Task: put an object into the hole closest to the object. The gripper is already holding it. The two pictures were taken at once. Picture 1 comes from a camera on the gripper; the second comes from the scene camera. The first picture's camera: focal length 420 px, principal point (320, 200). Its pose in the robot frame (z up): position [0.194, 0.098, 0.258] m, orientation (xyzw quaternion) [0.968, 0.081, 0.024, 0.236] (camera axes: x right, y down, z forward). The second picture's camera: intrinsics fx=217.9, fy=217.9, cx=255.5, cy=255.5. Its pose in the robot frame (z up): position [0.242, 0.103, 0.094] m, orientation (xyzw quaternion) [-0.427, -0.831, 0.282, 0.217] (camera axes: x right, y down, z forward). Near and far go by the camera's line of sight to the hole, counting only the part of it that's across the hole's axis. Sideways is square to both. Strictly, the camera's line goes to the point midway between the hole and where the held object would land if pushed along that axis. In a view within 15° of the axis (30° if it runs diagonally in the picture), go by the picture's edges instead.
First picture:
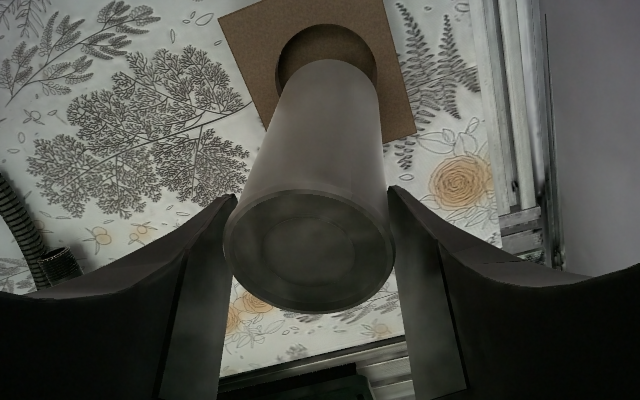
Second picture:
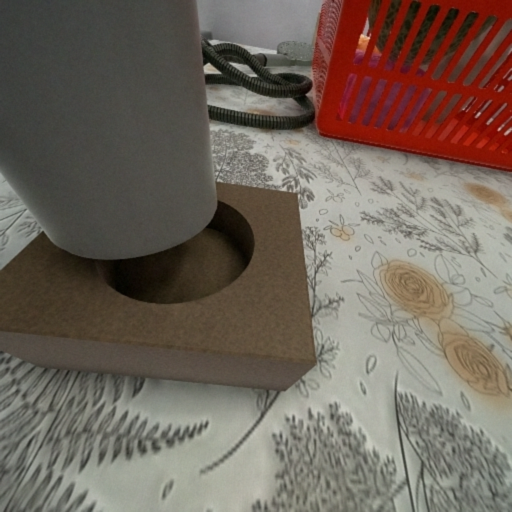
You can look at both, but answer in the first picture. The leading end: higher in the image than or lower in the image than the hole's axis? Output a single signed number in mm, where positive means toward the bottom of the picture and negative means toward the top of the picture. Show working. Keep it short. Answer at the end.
Leading end at (329, 107), hole at (326, 78)
Gap along the axis ≈ 6.9 mm
Pushed straight in, it lands at (329, 103)
Its miss has a component of 24.6 px toward the bottom of the picture
Scale that way ≈ 1.93 px/mm
Offset = 24.6 / 1.93 = 12.7 mm
Answer: +12.7
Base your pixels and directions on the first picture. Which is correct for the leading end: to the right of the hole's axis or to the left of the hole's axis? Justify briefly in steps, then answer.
Leading end at (329, 107), hole at (326, 78)
Gap along the axis ≈ 6.9 mm
Pushed straight in, it lands at (329, 103)
Its miss has a component of 3.1 px right
Scale that way ≈ 1.91 px/mm
Offset = 3.1 / 1.91 = 1.6 mm
Answer: right
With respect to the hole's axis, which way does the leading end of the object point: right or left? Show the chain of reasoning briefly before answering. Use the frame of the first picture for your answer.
Leading end at (329, 107)
50 mm back along its center line: (322, 154)
If it were straight, that would be at (332, 139)
The difference has a component of 10.1 px left
At about 2.42 px/mm, that's 10.1 / 2.42 = 4.2 mm
Its tail end leans asin(4.2 / 50) = 5° that way, so its leading end points right
Answer: right
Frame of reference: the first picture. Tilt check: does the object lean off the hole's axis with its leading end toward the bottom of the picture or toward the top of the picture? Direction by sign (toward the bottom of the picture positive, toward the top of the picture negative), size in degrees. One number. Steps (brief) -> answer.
Leading end at (329, 107)
50 mm back along its center line: (322, 154)
If it were straight, that would be at (332, 139)
The difference has a component of 16.0 px toward the bottom of the picture
At about 2.29 px/mm, that's 16.0 / 2.29 = 7.0 mm
Its tail end leans asin(7.0 / 50) = 8° that way, so its leading end points toward the top of the picture
Answer: -8
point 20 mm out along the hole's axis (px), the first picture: (327, 87)
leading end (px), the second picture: (143, 211)
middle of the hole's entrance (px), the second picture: (180, 237)
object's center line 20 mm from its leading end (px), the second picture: (120, 147)
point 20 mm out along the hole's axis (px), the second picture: (171, 187)
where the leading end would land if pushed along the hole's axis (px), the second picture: (148, 227)
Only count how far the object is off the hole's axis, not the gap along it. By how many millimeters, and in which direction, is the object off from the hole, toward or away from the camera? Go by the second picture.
8.4 mm away from the camera
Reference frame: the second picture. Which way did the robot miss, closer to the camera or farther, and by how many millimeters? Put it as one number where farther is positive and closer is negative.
+8.4 mm
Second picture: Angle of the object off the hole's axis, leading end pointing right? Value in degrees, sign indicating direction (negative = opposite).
+2
